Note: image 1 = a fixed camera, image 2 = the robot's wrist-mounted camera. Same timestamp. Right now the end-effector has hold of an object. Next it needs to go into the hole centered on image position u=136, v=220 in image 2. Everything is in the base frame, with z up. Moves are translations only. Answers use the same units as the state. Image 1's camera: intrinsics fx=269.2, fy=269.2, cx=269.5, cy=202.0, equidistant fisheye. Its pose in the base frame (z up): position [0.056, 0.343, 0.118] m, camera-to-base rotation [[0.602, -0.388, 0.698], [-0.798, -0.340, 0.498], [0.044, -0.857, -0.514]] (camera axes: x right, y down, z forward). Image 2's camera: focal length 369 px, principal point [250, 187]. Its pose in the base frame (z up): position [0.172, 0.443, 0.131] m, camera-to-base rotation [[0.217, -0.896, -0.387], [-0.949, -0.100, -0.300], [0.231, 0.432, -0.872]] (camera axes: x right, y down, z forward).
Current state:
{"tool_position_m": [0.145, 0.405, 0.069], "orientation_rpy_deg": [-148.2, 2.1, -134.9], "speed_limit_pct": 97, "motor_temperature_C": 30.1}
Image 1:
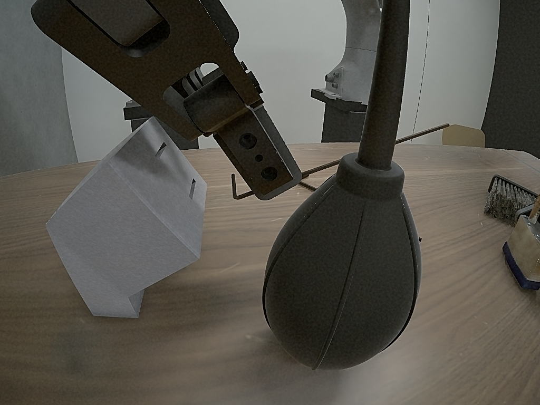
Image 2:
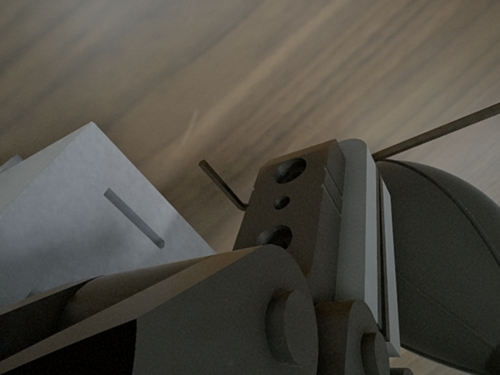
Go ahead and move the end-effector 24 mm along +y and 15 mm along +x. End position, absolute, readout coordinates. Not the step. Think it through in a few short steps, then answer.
Now at [0.145, 0.405, 0.069]
Move by [0.015, 0.024, 0.000]
x: 0.145 + 0.015 = 0.160
y: 0.405 + 0.024 = 0.429
z: 0.069 + 0.000 = 0.069
Final answer: [0.160, 0.429, 0.069]

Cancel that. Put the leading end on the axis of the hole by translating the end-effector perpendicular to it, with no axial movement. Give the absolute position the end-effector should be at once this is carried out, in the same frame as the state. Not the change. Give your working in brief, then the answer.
Now at [0.145, 0.405, 0.069]
Move by [0.000, 0.007, 0.007]
x: 0.145 + 0.000 = 0.145
y: 0.405 + 0.007 = 0.412
z: 0.069 + 0.007 = 0.076
Final answer: [0.145, 0.412, 0.076]
